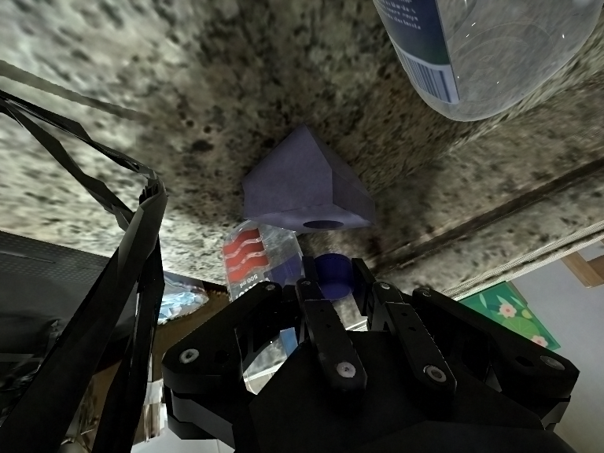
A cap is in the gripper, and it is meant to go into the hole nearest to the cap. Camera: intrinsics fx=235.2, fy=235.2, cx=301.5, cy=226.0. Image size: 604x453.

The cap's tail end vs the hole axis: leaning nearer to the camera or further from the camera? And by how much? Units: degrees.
Nearer, 32 degrees
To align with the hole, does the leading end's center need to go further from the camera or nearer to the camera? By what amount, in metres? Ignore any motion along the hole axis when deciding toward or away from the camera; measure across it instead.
Can't tell exactly from this view: somewhere between 0.0060 m further and 0.0220 m further. A closer look or another angle would help.
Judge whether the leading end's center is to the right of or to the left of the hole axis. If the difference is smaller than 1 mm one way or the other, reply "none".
Right
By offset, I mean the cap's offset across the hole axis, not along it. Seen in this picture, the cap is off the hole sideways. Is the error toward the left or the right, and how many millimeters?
Toward the right, 5.4 mm
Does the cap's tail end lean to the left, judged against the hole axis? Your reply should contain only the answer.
No
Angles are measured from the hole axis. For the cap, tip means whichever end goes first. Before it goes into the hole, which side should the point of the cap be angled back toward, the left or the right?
It should be angled back toward the right.
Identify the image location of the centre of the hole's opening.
(323, 224)
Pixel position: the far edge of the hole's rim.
(323, 228)
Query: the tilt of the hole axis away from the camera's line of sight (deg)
78 degrees
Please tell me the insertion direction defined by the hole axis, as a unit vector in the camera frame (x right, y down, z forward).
[0.01, -0.98, 0.20]
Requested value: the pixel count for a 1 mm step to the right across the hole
1.3
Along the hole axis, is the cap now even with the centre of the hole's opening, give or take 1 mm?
No
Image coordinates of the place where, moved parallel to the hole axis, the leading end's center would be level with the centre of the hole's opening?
(330, 222)
